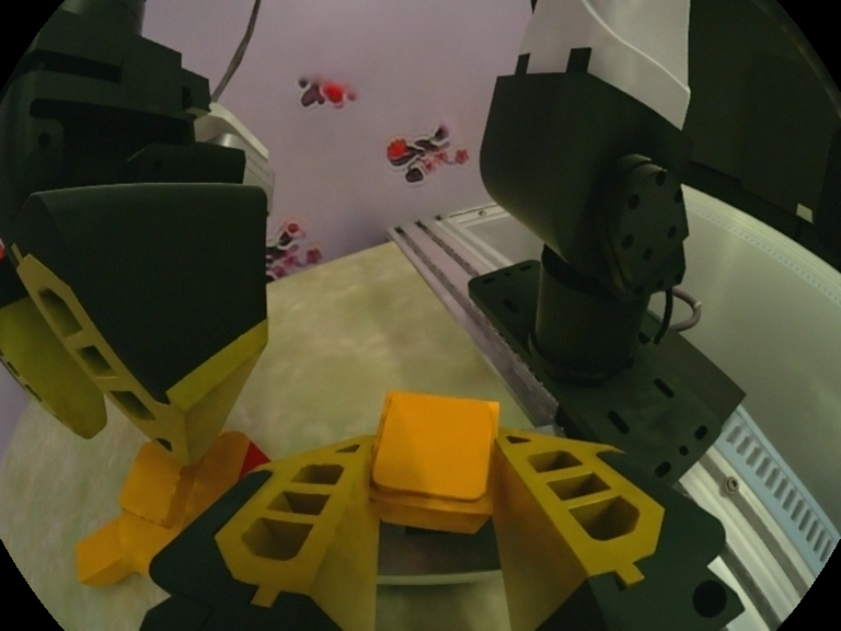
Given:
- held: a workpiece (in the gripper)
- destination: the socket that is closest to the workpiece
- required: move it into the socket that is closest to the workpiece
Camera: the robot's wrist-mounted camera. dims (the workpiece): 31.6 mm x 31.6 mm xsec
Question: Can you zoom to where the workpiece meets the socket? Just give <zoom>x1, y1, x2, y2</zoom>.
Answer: <zoom>350, 340, 590, 580</zoom>
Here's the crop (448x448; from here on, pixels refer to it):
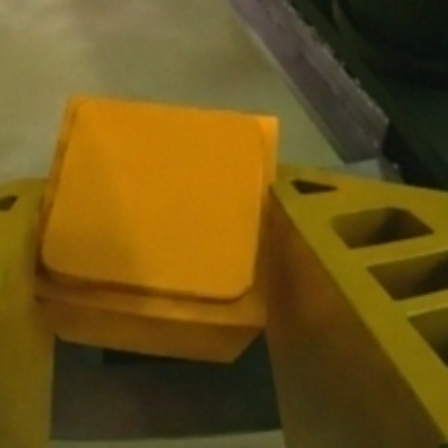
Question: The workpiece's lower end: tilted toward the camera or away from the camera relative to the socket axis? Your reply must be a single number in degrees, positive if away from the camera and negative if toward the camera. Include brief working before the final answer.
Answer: If it were straight, the workpiece would be seen about 22° from end-on
It's seen about 15° from end-on
Its top leans 22 - 15 = 7° toward the camera, so its lower end points away from the camera
So: +7
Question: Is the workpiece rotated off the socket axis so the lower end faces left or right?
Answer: left
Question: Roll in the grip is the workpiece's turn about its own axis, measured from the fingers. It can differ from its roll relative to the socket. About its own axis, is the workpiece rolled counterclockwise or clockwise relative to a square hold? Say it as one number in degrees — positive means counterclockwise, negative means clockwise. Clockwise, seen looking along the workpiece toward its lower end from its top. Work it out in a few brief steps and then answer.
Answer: Across its lower end, its midline runs from (77, 263) to (241, 283)
Square in the fingers, that would run from (75, 278) to (241, 268)
So it's rolled about 11° clockwise
So: -11
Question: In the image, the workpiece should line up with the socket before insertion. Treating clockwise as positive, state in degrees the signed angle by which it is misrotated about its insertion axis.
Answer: +10°
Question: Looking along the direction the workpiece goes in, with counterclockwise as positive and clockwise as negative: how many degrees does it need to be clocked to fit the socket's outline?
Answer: 10°
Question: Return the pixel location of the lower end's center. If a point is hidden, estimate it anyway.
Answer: (158, 275)
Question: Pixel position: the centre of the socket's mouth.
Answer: (157, 290)
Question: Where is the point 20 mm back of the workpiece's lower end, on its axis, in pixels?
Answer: (158, 244)
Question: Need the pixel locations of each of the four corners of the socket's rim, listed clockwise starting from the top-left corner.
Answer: (84, 229), (228, 217), (241, 355), (79, 364)
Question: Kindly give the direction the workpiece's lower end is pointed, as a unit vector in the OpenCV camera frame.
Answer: [0.04, 0.71, 0.71]
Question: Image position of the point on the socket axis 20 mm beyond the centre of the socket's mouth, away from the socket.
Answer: (145, 254)
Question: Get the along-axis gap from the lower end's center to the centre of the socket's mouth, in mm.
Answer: 12.9 mm
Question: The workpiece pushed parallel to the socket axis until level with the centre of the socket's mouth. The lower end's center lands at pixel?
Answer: (165, 296)
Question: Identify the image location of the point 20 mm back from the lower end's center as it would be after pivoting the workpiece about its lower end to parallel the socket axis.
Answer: (144, 232)
